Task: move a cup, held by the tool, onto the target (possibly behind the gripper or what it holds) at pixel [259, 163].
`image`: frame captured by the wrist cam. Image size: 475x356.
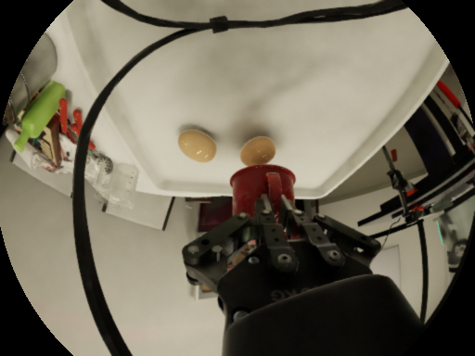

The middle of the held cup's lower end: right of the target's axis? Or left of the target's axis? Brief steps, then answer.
Leading end at (262, 181), target at (259, 163)
Gap along the axis ≈ 28.6 mm
Pushed straight on, it lands at (261, 163)
Its miss has a component of 2.0 px right
Scale that way ≈ 0.67 px/mm
Offset = 2.0 / 0.67 = 3.0 mm
Answer: right
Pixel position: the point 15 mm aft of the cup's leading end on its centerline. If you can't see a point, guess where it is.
(263, 190)
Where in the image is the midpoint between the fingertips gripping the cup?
(271, 202)
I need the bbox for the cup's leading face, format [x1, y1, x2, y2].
[230, 163, 294, 193]
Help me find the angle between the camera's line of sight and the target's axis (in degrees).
57°
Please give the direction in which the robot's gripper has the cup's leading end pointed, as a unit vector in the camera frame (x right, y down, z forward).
[0.02, -0.88, 0.48]
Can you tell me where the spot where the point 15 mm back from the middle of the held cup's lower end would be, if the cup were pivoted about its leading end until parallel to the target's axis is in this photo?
(263, 190)
